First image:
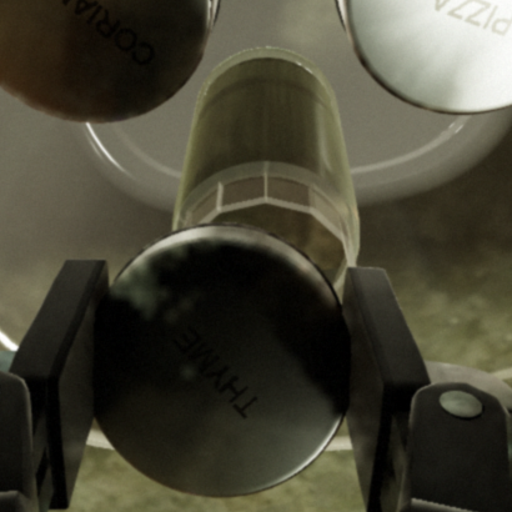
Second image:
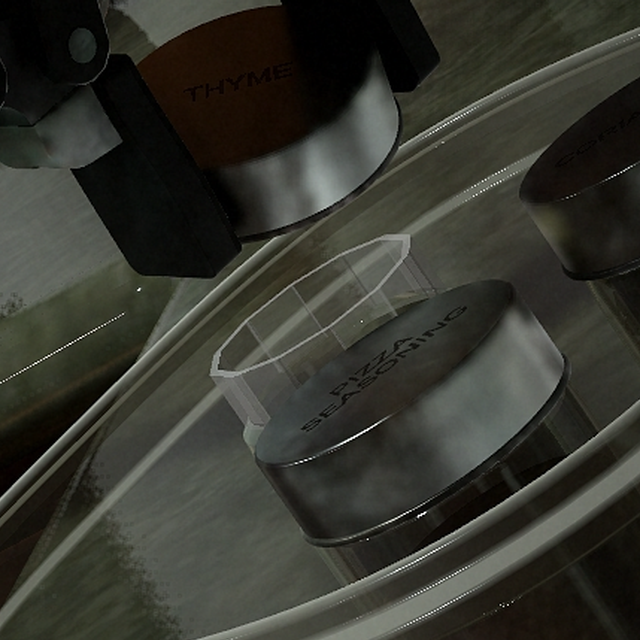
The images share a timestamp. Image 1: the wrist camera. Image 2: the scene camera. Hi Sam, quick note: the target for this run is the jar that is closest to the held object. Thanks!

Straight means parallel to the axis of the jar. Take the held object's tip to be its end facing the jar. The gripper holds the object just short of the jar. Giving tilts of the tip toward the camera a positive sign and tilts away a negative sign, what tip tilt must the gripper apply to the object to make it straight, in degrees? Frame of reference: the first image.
+25°
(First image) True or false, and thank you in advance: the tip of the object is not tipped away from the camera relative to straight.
False
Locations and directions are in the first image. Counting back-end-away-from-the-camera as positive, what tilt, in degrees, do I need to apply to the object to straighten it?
25 degrees
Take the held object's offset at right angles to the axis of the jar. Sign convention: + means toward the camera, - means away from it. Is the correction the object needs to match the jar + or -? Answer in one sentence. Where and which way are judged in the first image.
The correction is -.
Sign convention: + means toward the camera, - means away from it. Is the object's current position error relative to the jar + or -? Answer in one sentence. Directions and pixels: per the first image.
The error is +.
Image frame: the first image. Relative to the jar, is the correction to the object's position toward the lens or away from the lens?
Away from the lens
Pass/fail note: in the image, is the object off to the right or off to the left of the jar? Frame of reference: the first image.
Off to the left
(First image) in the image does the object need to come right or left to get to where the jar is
right
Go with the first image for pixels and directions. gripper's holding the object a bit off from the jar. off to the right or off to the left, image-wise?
to the left
